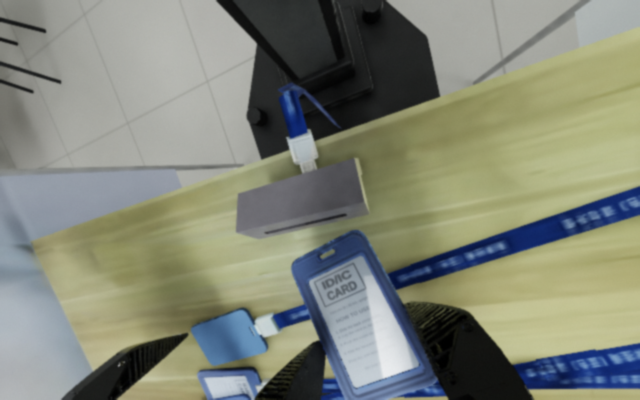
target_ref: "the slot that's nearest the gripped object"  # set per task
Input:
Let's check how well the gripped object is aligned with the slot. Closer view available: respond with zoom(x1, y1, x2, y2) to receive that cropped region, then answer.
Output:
zoom(200, 130, 470, 400)
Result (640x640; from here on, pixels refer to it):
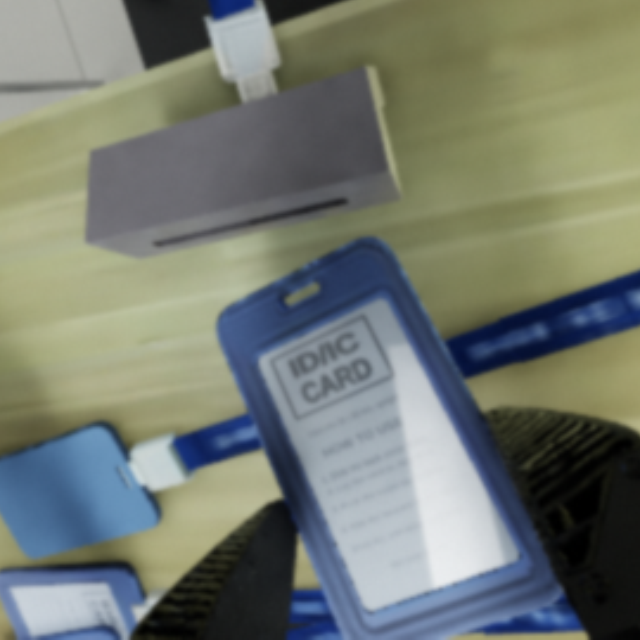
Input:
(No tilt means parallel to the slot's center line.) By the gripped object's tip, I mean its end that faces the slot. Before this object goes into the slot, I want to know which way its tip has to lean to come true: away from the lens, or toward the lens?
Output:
Away from the lens
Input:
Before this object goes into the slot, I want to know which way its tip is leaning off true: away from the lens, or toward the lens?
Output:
Toward the lens
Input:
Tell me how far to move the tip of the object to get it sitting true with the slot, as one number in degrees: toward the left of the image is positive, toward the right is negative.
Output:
-19°
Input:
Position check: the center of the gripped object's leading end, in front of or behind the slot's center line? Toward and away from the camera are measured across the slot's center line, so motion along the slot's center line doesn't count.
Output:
behind
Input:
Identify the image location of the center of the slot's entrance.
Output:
[245, 224]
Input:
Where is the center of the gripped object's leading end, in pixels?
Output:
[291, 272]
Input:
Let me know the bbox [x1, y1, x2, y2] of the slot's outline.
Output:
[149, 197, 349, 246]
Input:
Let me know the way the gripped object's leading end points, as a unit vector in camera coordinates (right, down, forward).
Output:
[-0.44, -0.86, 0.26]
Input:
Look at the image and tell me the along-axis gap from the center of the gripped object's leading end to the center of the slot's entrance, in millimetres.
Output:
15.2 mm
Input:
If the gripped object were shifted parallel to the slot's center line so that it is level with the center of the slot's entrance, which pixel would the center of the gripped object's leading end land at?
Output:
[286, 230]
